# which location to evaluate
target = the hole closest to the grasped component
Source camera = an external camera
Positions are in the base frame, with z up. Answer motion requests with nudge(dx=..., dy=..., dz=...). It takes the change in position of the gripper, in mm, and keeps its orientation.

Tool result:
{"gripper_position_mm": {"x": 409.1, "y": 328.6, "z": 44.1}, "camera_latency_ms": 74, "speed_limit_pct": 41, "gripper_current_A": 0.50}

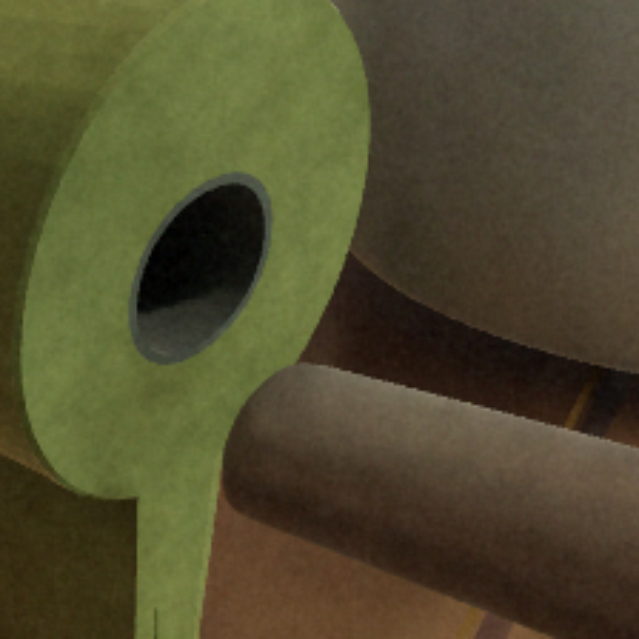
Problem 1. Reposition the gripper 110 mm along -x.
nudge(dx=-110.0, dy=0.0, dz=0.0)
